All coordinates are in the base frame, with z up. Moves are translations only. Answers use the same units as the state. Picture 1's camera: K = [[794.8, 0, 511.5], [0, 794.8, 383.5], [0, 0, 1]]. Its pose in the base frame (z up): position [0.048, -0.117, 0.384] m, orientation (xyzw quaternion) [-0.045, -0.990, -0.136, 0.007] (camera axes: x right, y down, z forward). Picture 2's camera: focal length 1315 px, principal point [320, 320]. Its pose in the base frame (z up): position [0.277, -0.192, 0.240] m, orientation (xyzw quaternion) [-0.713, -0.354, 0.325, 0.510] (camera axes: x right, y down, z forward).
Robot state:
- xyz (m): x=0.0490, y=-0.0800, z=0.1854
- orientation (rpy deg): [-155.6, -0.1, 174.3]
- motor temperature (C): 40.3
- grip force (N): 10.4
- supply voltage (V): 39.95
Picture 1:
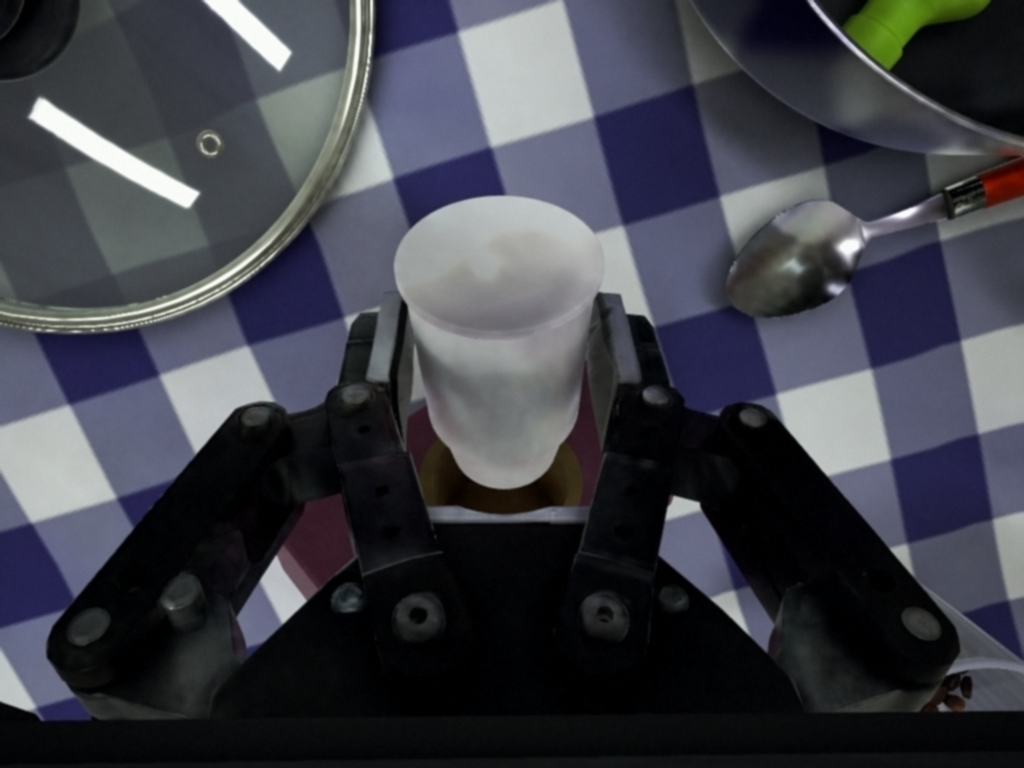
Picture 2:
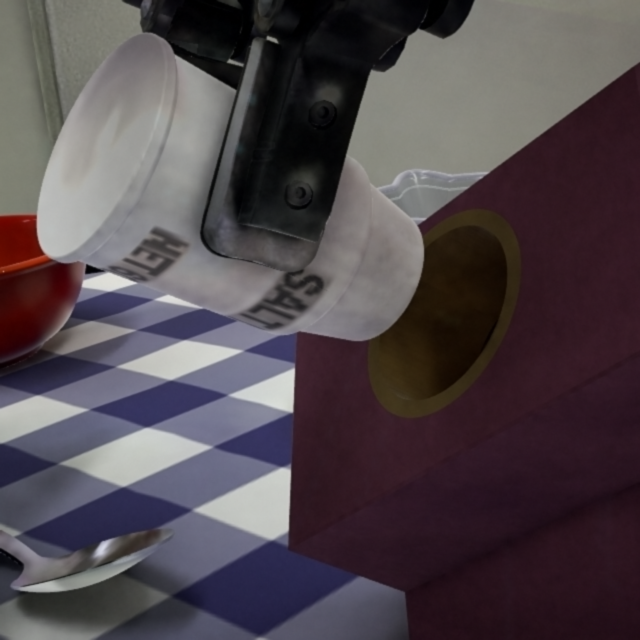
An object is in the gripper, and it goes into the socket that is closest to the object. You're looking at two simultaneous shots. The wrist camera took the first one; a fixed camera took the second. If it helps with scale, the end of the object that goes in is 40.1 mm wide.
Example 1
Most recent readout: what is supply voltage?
39.95 V
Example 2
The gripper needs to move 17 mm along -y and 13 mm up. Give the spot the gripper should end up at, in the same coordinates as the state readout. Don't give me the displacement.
x=0.0490, y=-0.0970, z=0.1984
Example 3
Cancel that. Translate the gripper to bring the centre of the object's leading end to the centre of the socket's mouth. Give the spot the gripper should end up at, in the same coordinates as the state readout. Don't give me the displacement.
x=0.0512, y=-0.0676, z=0.1760
